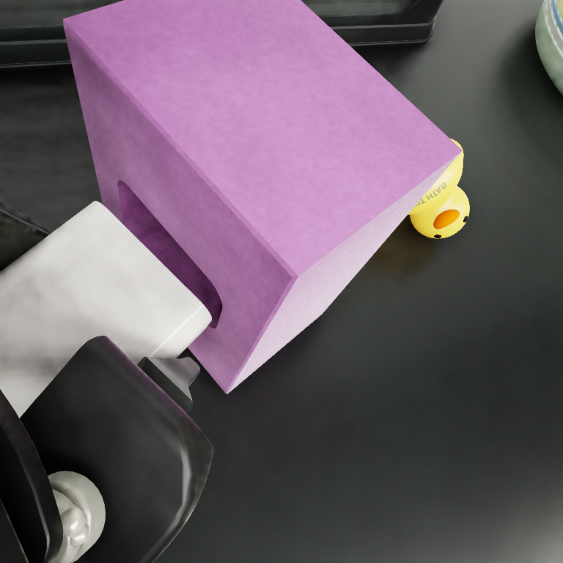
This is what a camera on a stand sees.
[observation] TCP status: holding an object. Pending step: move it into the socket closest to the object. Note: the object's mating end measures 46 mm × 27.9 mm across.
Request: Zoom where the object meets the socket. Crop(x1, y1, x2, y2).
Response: crop(0, 120, 340, 460)
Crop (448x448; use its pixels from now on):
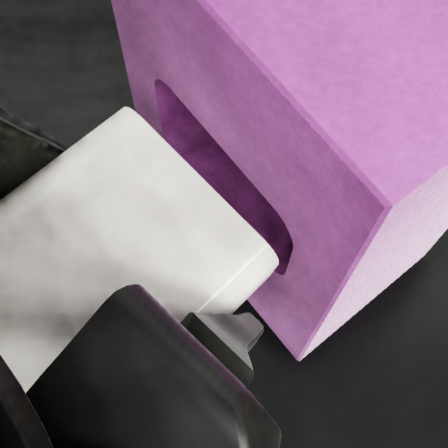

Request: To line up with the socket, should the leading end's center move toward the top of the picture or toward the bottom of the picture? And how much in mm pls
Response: 0 mm

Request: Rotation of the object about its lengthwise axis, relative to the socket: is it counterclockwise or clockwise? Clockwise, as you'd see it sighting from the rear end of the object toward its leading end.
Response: clockwise

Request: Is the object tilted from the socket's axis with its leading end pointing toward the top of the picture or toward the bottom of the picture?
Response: up

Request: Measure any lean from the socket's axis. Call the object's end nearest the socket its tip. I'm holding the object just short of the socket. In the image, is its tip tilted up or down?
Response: Up

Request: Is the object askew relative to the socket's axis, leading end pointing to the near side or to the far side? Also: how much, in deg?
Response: 2° to the near side

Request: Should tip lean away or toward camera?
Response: away

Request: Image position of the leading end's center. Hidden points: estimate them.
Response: [202, 196]

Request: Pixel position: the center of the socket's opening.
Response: [221, 181]

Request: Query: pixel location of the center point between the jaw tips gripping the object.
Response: [132, 268]

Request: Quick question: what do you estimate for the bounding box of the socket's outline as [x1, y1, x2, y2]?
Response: [155, 80, 292, 275]

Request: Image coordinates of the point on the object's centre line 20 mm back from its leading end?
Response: [129, 259]

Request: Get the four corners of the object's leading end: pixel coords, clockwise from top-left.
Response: [121, 95], [284, 258], [267, 278], [133, 145]

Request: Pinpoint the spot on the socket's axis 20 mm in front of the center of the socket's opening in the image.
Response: [142, 231]

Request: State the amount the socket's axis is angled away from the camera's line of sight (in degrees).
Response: 74

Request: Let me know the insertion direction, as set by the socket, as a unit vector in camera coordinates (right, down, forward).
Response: [0.72, -0.54, 0.44]

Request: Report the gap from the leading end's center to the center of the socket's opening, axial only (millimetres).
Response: 5

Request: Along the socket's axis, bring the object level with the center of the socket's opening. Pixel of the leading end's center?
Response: [221, 183]
